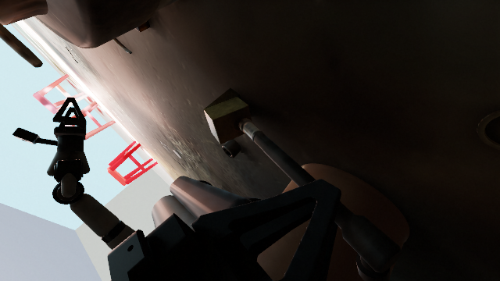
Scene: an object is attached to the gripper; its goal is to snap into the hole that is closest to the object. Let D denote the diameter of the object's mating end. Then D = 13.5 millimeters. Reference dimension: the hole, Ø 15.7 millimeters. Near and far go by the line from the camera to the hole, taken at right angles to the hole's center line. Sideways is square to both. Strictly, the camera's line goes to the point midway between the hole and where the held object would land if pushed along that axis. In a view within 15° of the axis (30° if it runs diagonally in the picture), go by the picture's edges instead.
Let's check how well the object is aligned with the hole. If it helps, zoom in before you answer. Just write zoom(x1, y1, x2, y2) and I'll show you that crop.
zoom(200, 70, 300, 170)
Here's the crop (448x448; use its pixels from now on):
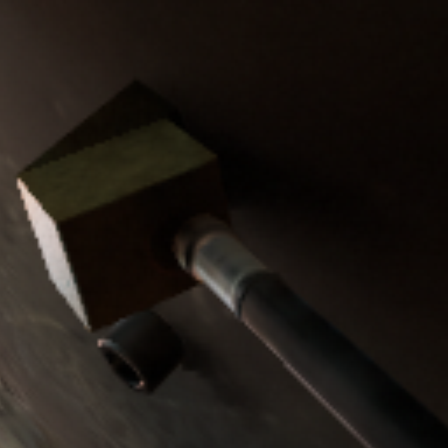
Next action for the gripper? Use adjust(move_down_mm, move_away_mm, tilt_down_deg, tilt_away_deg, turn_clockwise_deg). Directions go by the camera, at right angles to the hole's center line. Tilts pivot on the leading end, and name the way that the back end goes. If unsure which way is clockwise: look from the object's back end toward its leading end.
adjust(2.4, -1.7, 0, 0, 0)
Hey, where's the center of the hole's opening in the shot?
[182, 239]
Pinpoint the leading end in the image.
[197, 239]
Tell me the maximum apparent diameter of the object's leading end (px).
58
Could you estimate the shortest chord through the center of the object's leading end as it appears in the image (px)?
47
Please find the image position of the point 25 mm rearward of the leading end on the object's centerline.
[249, 288]
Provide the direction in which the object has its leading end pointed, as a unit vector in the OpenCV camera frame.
[-0.45, -0.46, 0.77]
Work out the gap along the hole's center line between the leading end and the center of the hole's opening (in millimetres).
1.8
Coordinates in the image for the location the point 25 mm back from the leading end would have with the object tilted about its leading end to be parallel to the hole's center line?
[250, 288]
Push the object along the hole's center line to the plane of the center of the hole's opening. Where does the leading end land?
[194, 236]
